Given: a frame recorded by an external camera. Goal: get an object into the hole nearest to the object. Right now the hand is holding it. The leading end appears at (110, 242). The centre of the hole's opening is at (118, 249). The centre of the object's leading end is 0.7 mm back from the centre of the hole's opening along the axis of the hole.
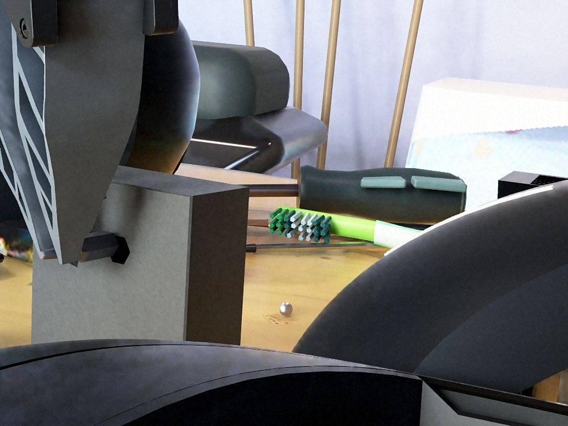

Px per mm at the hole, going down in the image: 3.8
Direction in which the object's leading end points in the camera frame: [0.52, -0.10, 0.85]
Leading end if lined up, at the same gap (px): (116, 250)
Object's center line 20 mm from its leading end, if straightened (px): (54, 253)
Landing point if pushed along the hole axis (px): (112, 242)
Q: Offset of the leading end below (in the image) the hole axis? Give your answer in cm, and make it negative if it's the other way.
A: -0.22
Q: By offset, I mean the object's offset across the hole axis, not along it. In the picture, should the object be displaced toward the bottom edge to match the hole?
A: Yes
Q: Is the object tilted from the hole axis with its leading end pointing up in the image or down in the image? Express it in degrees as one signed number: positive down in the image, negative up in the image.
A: 0.1
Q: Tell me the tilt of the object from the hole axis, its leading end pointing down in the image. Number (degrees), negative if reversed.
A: 0.1
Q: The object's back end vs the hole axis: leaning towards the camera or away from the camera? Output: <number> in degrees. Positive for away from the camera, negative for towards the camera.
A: -1.9
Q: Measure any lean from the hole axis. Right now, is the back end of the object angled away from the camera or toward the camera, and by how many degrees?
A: Toward the camera, 1.9 degrees
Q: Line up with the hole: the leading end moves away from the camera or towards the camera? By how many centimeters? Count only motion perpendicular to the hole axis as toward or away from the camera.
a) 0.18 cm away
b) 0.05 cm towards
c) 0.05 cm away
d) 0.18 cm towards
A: d
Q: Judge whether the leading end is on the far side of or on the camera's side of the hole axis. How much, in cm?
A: Far side, 0.18 cm
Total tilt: 1.9°
